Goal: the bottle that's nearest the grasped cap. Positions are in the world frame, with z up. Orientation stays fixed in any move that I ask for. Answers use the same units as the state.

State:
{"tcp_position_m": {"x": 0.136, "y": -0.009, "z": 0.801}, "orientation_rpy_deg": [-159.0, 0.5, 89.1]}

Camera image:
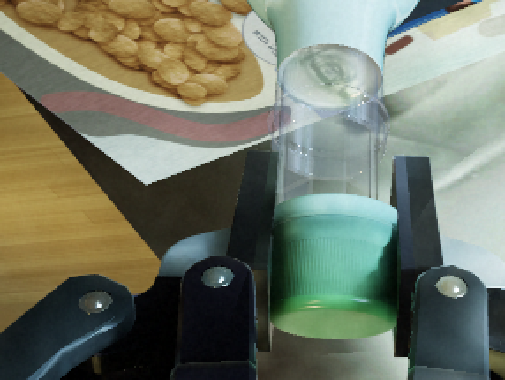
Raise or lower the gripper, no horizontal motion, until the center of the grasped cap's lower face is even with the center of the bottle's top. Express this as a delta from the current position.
{"x": 0.000, "y": 0.000, "z": -0.003}
